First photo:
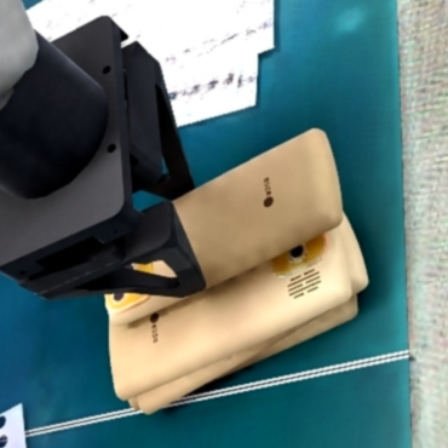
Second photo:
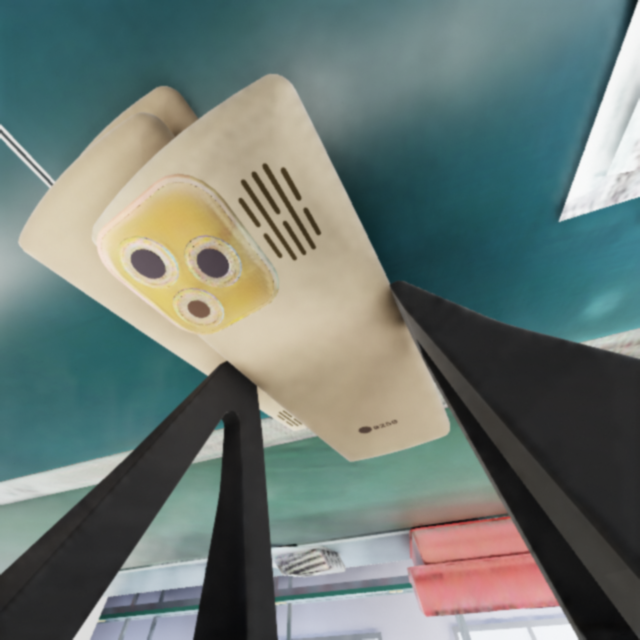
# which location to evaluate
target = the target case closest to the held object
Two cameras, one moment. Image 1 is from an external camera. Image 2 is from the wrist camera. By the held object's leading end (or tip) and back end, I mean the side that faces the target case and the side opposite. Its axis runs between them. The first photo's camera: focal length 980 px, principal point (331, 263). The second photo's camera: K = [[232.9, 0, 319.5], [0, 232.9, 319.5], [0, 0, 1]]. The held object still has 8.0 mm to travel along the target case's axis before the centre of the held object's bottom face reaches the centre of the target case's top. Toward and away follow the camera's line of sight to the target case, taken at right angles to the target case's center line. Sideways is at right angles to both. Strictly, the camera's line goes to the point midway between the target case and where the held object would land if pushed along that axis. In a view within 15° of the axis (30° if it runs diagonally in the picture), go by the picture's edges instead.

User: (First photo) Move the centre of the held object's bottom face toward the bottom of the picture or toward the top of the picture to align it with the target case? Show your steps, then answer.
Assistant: Leading end at (217, 232), target case at (214, 298)
Gap along the axis ≈ 8.0 mm
Pushed straight on, it lands at (227, 239)
Its miss has a component of 56.0 px toward the top of the picture
Scale that way ≈ 2.07 px/mm
Offset = 56.0 / 2.07 = 27.1 mm
So: down
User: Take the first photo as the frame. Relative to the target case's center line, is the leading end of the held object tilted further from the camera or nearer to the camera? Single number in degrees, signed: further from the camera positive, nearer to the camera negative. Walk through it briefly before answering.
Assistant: Leading end at (217, 232)
10 mm back along its center line: (205, 224)
If it were straight, that would be at (205, 223)
The difference has a component of 0.2 px further from the camera
At about 1.49 px/mm, that's 0.2 / 1.49 = 0.1 mm
Its back end leans asin(0.1 / 10) = 1° that way, so its leading end points nearer to the camera
So: -1
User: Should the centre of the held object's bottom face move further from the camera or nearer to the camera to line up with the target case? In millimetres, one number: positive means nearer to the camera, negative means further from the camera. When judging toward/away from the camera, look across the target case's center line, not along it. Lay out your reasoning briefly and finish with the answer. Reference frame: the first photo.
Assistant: The first photo: leading end at (217, 232), target case at (214, 298)
The second photo: leading end at (332, 358), target case at (250, 354)
Let g be the gap along the axis, d the offset away from the first photo's camera, and s the offset downward in the first photo
s ≈ -27.1 mm
In the first photo it looks 15.6 mm out along the axis: 0.68 g + 0.74 d + 0.03 s = 15.6
In the second photo it looks -3.7 mm out along the axis: 0.74 g - 0.67 d - 0.01 s = -3.7
Solving: g = 8.0 mm, d = 14.8 mm
So: +14.8
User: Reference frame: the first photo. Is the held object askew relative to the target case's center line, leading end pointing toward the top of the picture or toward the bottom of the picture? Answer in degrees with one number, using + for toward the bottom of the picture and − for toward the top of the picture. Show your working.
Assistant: Leading end at (217, 232)
10 mm back along its center line: (205, 224)
If it were straight, that would be at (205, 223)
The difference has a component of 0.5 px toward the bottom of the picture
At about 2.1 px/mm, that's 0.5 / 2.1 = 0.2 mm
Its back end leans asin(0.2 / 10) = 1° that way, so its leading end points toward the top of the picture
So: -1
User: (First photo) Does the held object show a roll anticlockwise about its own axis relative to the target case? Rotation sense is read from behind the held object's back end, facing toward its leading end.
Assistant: no
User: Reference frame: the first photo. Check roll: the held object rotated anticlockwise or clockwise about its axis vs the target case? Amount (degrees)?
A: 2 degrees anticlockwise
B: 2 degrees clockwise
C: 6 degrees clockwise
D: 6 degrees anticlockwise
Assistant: B
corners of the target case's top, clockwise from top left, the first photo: (106, 307), (319, 201), (339, 286), (113, 391)
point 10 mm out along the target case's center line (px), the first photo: (202, 290)
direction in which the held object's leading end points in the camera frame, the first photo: [0.51, 0.37, 0.78]
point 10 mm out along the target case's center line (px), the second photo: (245, 375)
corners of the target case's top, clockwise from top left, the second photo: (123, 128), (373, 407), (296, 435), (12, 252)
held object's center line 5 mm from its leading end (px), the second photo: (333, 369)
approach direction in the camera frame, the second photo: [-0.06, -0.62, 0.78]
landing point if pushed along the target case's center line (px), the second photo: (330, 342)
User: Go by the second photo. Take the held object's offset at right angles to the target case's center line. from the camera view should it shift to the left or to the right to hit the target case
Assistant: to the left
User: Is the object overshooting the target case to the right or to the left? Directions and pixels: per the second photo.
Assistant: right
